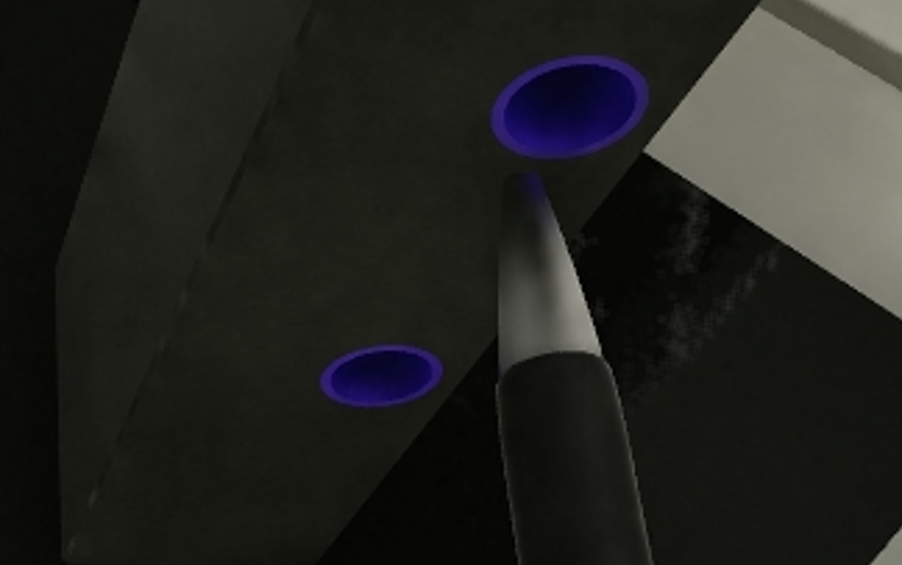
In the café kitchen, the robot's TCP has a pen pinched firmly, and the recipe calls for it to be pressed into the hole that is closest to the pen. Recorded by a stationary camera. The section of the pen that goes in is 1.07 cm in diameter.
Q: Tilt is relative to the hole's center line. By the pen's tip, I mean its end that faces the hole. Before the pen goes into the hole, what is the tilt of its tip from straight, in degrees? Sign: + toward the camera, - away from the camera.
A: +6°

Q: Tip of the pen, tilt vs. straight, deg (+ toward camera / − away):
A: 6°

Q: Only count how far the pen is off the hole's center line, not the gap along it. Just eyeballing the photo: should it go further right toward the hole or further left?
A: It should go further right.

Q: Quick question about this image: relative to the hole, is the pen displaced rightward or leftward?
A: It's displaced leftward.

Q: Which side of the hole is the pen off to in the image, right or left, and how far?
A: Left, 5.6 mm
